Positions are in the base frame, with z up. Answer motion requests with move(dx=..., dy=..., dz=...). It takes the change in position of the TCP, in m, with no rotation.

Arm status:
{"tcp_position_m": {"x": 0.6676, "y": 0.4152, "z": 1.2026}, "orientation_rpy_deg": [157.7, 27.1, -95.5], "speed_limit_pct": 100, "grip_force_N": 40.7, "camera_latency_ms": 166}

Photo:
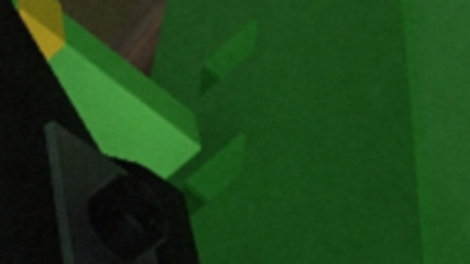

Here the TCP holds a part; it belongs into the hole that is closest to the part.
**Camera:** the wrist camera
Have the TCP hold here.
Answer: move(dx=0.0000, dy=0.0000, dz=0.0000)

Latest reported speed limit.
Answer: 100%
